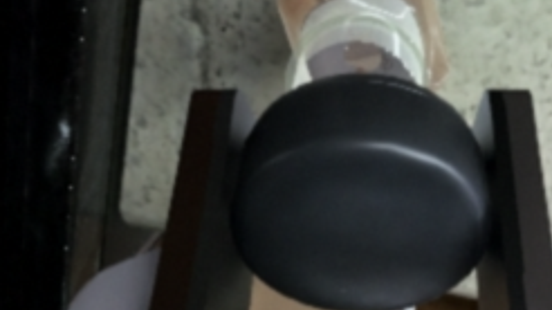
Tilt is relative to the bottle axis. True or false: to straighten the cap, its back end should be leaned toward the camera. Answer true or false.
true
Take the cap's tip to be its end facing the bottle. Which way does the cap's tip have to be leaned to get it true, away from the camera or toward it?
Away
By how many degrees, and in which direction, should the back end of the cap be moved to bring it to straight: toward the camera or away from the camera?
17°, toward the camera
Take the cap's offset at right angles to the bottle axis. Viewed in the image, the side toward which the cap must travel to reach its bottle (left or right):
Left
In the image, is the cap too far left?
No
